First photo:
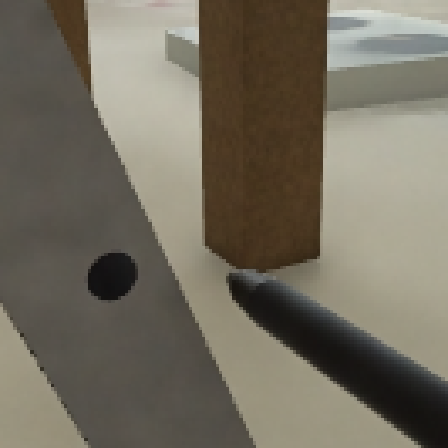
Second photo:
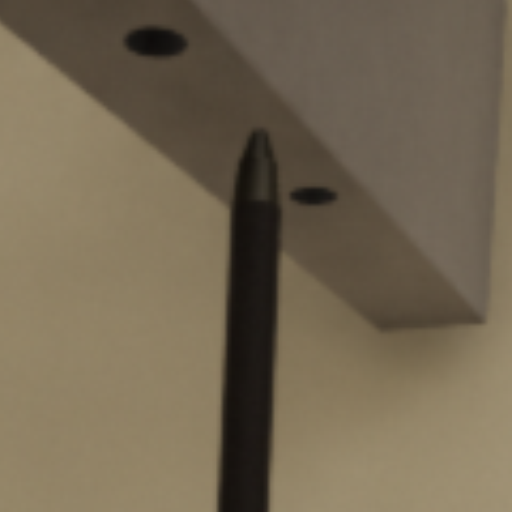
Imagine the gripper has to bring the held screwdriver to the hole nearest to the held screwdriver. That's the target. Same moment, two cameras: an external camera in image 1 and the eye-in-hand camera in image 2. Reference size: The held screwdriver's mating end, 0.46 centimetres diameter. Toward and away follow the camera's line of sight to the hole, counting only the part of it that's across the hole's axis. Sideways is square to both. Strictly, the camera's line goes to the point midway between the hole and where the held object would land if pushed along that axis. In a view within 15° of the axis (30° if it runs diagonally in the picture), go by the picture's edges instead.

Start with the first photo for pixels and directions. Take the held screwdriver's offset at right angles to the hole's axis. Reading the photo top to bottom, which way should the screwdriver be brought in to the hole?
Toward the bottom
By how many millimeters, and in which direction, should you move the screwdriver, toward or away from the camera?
4.9 mm toward the camera
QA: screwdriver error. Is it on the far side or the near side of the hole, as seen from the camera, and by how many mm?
Far side, 4.9 mm
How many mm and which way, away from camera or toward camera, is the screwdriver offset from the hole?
4.9 mm away from the camera.
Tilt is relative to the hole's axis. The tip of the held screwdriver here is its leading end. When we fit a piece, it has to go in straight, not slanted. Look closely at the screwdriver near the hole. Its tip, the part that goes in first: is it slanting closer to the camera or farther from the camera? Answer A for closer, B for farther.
B
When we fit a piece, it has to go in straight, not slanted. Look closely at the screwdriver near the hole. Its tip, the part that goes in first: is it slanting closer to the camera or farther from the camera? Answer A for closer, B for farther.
B
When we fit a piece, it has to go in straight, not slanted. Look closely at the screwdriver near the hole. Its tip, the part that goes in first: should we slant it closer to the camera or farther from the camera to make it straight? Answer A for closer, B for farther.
A
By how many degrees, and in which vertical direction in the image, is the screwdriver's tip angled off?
3° down
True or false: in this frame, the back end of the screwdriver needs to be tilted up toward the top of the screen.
False
